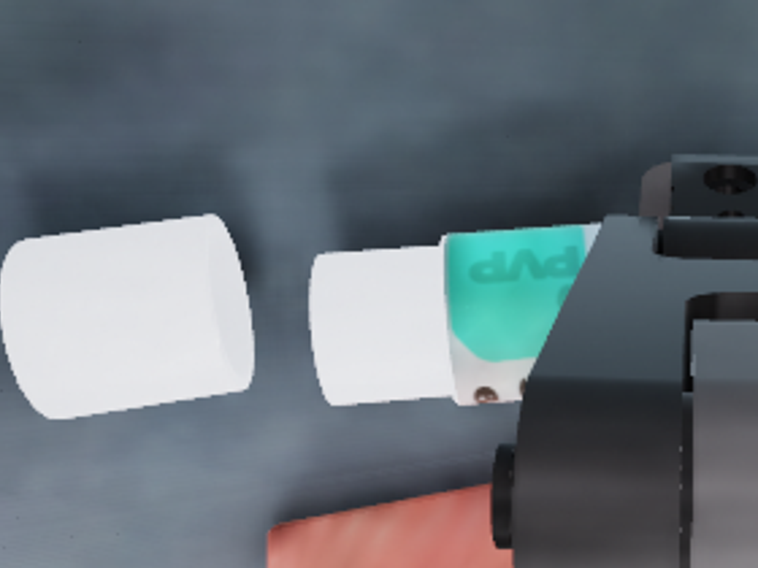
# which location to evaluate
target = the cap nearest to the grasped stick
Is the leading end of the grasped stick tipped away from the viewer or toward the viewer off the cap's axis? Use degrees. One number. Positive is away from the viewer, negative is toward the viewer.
4

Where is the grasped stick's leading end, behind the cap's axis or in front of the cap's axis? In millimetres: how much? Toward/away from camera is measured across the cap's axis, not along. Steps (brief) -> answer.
Leading end at (327, 329), cap at (230, 302)
Gap along the axis ≈ 11.8 mm
Pushed straight in, it lands at (235, 344)
Its miss has a component of 2.8 px toward the viewer
Scale that way ≈ 1.63 px/mm
Offset = 2.8 / 1.63 = 1.7 mm
Final answer: 1.7 mm in front

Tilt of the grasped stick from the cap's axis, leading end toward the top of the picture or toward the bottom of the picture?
up

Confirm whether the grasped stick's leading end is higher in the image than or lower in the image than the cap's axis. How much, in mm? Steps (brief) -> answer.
Leading end at (327, 329), cap at (230, 302)
Gap along the axis ≈ 11.8 mm
Pushed straight in, it lands at (235, 344)
Its miss has a component of 41.8 px toward the bottom of the picture
Scale that way ≈ 7.58 px/mm
Offset = 41.8 / 7.58 = 5.5 mm
Final answer: 5.5 mm lower

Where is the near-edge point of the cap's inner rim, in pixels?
(213, 303)

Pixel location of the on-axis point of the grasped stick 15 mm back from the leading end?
(441, 320)

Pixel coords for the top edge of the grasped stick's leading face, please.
(320, 254)

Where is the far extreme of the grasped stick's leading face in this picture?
(341, 326)
